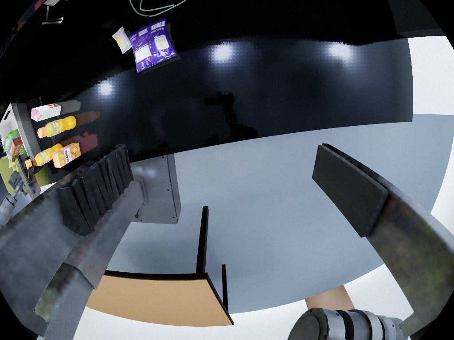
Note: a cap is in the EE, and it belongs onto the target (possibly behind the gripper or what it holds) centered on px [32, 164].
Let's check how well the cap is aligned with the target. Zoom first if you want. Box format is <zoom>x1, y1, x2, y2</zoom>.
<zoom>0, 110, 100, 210</zoom>
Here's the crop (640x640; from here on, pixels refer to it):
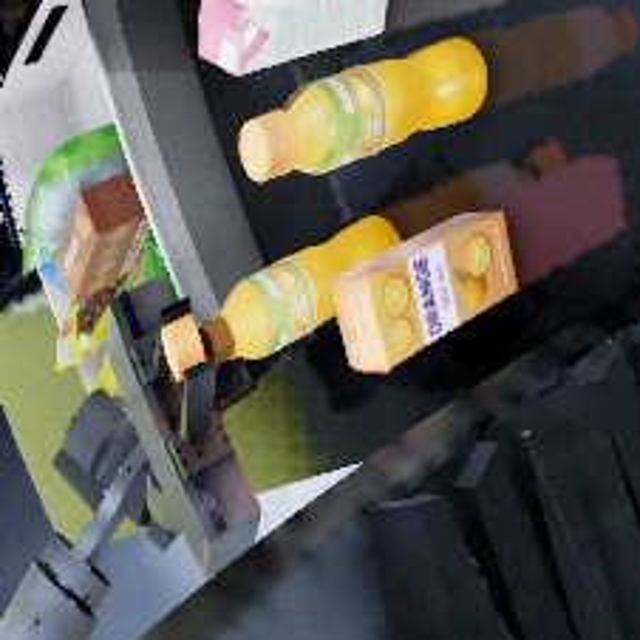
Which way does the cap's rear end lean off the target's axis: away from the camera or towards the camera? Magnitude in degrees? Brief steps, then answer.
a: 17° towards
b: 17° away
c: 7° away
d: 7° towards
If it were straight, the cap would be seen about 63° from end-on
It's seen about 80° from end-on
Its rear end leans 80 - 63 = 17° away from the camera, so its leading end points towards the camera
Answer: b
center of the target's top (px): (204, 347)
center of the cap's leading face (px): (196, 341)
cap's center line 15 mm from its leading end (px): (175, 352)
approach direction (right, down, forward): [-0.04, -0.41, 0.91]
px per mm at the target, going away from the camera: 0.7
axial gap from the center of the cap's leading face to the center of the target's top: 7.0 mm
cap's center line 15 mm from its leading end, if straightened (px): (177, 352)
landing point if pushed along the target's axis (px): (205, 336)
